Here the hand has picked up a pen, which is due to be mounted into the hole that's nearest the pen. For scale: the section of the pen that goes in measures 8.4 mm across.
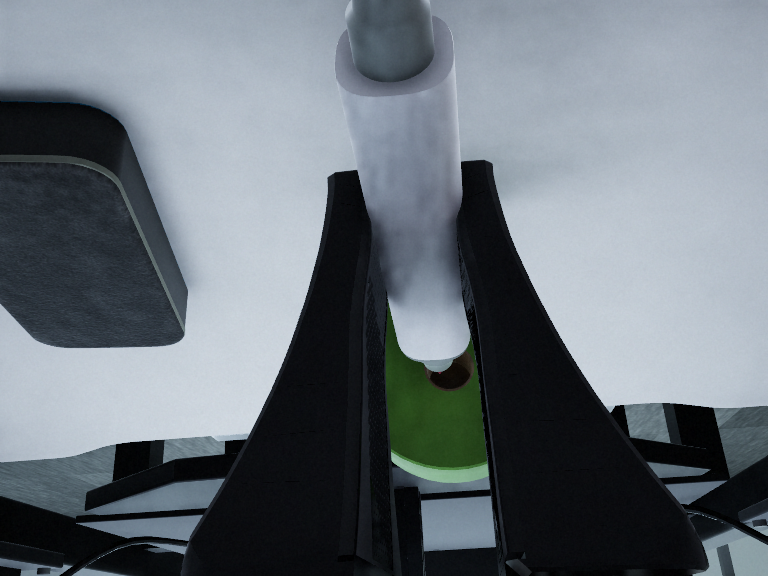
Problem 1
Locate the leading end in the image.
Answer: x=440, y=372
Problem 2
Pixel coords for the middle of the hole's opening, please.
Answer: x=449, y=367
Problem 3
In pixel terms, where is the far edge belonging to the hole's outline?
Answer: x=446, y=346
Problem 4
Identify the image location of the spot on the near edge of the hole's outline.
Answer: x=451, y=389
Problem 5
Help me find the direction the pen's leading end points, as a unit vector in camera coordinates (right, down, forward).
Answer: [0.12, 0.52, 0.84]
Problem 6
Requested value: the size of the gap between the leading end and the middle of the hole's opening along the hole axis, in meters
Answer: 0.002 m
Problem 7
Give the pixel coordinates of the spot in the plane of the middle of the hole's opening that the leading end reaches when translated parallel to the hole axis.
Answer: x=440, y=374
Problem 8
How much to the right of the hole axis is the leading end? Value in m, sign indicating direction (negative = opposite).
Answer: -0.002
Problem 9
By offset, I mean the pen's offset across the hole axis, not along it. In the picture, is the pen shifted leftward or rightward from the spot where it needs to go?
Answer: It's shifted leftward.
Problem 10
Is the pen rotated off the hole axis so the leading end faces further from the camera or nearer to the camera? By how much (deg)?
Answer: Nearer, 7°
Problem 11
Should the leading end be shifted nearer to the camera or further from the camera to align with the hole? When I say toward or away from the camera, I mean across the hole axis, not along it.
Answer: Further
